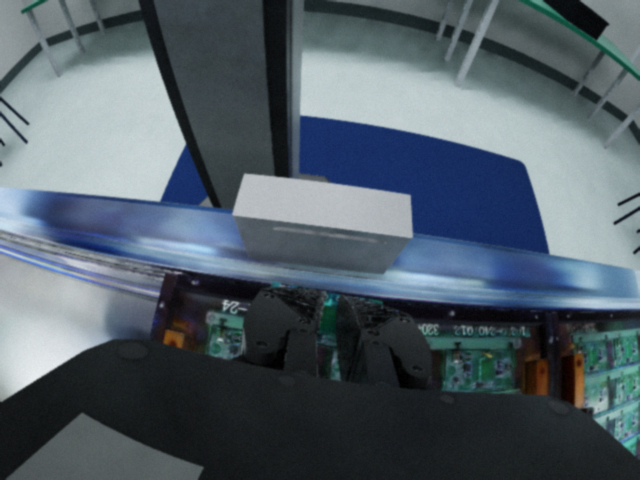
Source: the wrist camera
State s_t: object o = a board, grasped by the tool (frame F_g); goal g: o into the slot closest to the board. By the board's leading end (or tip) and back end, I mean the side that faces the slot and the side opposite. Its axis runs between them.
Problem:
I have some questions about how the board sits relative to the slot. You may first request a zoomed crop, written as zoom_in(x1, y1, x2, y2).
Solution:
zoom_in(240, 150, 460, 370)
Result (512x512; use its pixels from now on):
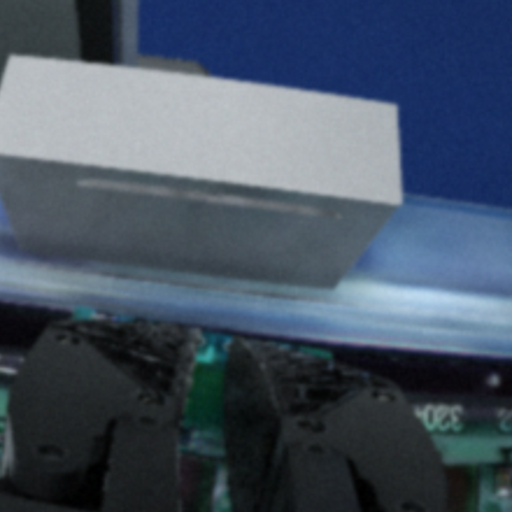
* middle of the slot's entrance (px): [211, 197]
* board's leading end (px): [203, 330]
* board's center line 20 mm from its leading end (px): [190, 407]
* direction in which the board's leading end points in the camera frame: [0.17, -0.88, 0.45]
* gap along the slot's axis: 30 mm
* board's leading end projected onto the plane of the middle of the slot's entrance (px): [214, 223]
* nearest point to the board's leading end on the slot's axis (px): [199, 312]
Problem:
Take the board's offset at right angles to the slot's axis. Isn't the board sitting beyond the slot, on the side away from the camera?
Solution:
Yes
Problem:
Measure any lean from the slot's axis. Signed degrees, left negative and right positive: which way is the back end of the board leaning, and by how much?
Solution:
-4°
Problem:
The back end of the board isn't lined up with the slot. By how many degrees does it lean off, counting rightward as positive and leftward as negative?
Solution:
-4°
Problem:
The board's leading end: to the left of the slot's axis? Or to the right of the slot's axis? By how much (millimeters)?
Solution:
1 mm right
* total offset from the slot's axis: 15 mm
